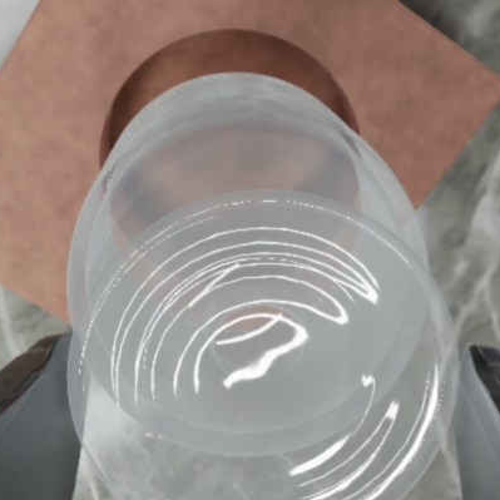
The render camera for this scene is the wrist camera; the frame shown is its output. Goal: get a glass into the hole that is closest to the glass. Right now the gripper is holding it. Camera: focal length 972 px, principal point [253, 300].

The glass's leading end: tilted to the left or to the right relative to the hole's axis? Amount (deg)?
0°

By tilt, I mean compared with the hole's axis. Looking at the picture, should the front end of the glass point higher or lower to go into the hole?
higher

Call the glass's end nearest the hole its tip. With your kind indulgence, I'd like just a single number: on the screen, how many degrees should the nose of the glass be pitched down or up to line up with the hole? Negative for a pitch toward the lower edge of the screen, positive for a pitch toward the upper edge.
+4°

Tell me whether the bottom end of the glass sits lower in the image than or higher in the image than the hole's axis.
Lower

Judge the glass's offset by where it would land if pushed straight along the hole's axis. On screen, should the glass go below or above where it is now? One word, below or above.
above
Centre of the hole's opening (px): [231, 164]
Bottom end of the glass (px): [236, 209]
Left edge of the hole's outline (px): [99, 166]
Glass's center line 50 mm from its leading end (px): [245, 263]
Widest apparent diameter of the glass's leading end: 269 px
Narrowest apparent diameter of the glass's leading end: 263 px
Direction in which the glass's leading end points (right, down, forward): [-0.05, -0.30, 0.95]

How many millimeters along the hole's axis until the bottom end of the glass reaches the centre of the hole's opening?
Can't tell exactly from nearly end-on: about 3 to 31 mm. A look from the side would help.
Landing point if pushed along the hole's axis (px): [233, 184]
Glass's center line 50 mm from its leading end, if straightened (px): [243, 279]
